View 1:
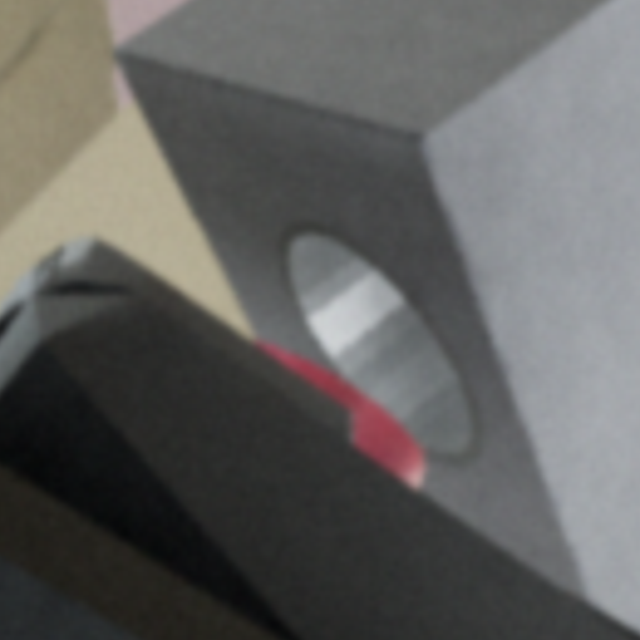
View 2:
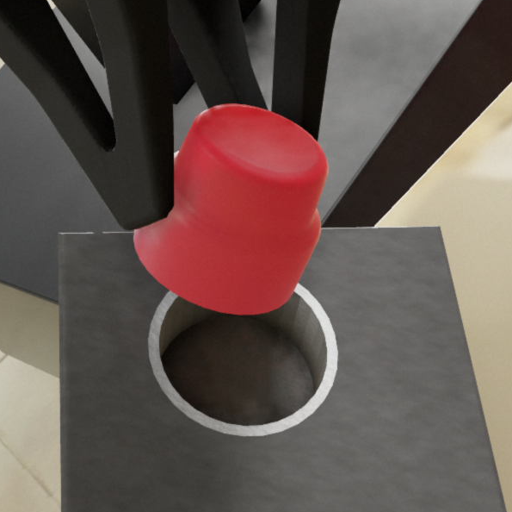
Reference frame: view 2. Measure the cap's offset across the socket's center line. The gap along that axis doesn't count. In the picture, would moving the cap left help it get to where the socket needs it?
No
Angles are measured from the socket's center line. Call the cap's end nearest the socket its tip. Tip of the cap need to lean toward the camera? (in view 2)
No
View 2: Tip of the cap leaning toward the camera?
Yes
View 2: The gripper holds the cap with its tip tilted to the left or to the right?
The tip is tilted to the left.
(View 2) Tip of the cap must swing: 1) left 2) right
2
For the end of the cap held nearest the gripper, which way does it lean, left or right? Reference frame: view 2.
right
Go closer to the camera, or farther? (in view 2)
Closer.
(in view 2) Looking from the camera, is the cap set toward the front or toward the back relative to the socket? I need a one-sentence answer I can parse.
It is set toward the back.
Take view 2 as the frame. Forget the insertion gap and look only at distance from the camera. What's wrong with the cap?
Too far from the camera.
